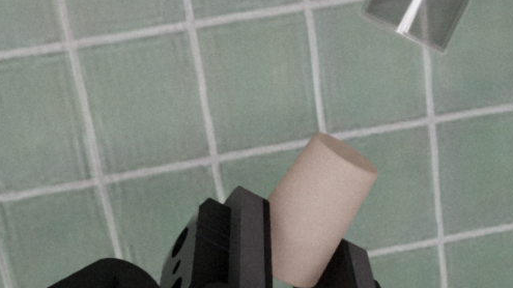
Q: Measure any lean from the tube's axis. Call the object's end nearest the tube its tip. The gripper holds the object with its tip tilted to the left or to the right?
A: The tip is tilted to the right.

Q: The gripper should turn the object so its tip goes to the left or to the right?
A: So the tip goes to the left.
